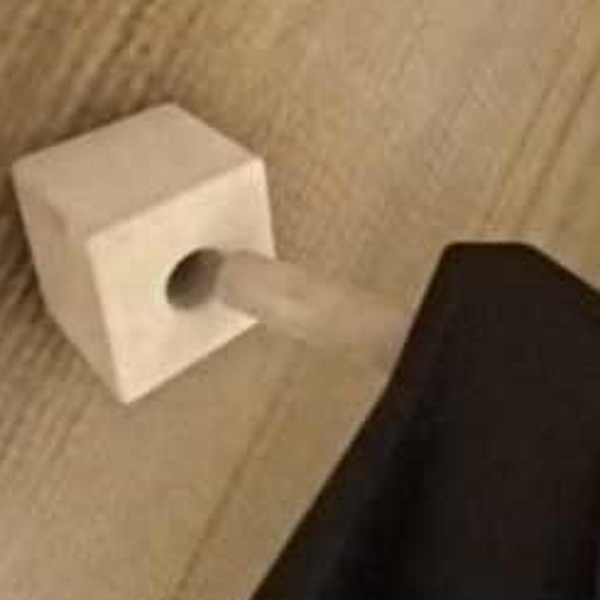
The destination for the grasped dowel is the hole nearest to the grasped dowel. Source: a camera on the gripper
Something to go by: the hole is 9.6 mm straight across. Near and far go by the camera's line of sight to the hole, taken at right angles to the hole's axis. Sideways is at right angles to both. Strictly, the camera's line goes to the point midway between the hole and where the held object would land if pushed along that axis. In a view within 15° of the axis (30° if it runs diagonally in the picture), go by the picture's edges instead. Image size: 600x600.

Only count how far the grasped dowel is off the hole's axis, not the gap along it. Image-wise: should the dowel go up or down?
Down
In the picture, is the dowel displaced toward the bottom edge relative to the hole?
No
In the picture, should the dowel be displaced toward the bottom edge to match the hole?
Yes
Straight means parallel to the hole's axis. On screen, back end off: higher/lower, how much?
Higher, 12.9°
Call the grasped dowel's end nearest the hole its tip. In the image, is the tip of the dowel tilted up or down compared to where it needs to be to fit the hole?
down
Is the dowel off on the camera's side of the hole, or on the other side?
the other side
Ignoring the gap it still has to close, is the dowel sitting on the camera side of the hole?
No
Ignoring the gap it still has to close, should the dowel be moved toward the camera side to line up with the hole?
Yes
